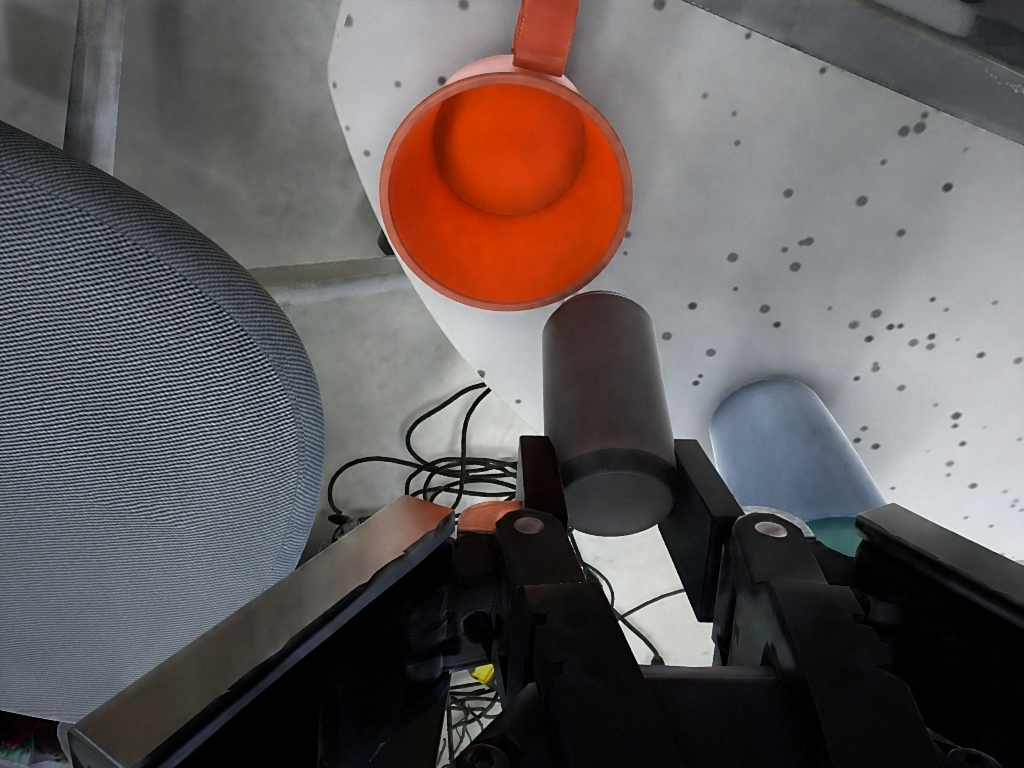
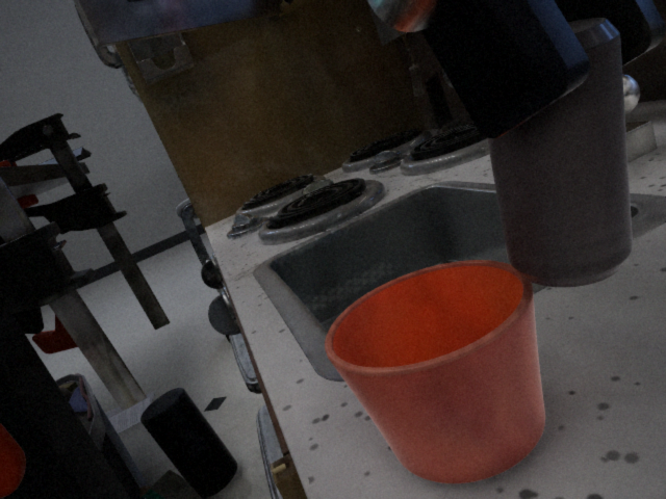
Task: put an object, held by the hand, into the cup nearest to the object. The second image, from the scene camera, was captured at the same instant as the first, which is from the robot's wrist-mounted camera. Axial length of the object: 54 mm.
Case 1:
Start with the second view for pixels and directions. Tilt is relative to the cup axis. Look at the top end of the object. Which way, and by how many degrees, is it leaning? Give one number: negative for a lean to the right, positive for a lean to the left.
-6°
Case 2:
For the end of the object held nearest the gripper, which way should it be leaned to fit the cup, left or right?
left
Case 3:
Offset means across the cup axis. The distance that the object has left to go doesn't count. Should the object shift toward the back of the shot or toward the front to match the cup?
Toward the back
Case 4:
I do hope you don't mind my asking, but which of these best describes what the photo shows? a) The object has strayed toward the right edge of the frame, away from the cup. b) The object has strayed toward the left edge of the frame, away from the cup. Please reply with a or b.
a
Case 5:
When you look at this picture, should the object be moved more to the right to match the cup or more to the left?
left
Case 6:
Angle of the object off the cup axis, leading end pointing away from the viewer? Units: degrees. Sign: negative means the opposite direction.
6
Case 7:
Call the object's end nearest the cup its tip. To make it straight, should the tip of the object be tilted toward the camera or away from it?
The tip should be tilted 6° toward the camera.
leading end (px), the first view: (597, 327)
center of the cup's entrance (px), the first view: (505, 204)
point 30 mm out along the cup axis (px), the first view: (502, 268)
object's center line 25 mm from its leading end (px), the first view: (604, 400)
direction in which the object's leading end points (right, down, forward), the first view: [0.01, -0.72, 0.69]
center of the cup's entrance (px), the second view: (422, 307)
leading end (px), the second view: (568, 262)
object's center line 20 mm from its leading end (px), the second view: (559, 186)
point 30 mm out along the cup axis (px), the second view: (384, 208)
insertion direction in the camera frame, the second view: [0.37, 0.89, 0.26]
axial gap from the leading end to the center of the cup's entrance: 3.1 mm
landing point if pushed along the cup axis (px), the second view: (571, 273)
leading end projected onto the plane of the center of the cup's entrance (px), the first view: (596, 320)
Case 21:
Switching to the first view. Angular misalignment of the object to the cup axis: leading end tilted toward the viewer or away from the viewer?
toward
